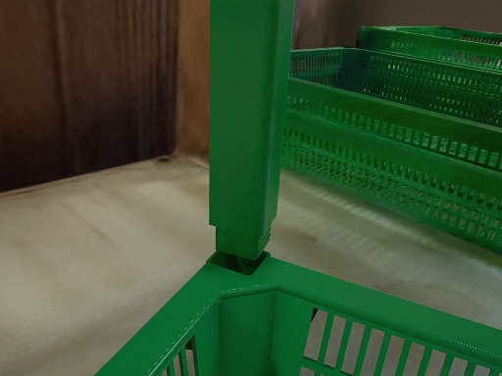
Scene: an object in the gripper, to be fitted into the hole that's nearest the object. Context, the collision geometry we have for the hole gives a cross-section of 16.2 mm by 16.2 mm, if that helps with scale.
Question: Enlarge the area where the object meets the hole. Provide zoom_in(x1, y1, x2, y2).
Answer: zoom_in(200, 110, 400, 310)
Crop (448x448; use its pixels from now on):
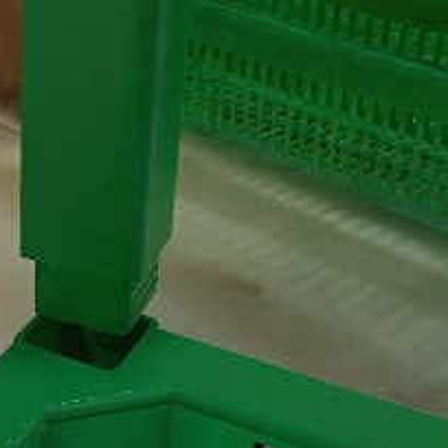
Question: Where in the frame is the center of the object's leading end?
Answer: (98, 301)
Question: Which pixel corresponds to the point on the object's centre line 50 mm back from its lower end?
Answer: (112, 6)
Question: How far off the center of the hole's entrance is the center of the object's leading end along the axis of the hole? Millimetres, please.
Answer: 3.0 mm
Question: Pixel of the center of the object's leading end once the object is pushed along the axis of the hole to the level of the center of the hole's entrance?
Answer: (96, 316)
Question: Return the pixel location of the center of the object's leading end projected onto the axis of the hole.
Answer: (89, 315)
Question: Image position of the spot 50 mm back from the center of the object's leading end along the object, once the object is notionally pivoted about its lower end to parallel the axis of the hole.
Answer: (125, 3)
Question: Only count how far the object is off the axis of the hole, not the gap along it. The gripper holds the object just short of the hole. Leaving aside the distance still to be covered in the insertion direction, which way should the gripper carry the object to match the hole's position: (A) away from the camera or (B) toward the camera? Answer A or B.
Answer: B
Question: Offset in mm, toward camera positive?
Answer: -4.4 mm
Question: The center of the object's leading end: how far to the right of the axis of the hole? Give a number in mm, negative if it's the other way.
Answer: 1.2
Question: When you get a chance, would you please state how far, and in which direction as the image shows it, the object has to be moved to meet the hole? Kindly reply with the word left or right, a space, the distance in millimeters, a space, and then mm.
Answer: left 1.2 mm
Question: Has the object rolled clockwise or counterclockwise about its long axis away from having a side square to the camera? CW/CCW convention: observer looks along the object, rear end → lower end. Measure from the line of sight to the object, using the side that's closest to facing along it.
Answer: Clockwise
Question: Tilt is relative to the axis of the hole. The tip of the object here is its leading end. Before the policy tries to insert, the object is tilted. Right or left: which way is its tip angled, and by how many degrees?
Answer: Right, 2 degrees
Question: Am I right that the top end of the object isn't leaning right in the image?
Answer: Yes
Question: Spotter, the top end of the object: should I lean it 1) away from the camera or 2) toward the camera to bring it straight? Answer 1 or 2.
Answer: 1
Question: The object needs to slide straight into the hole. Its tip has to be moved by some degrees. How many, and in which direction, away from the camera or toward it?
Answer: 2 degrees, toward the camera.
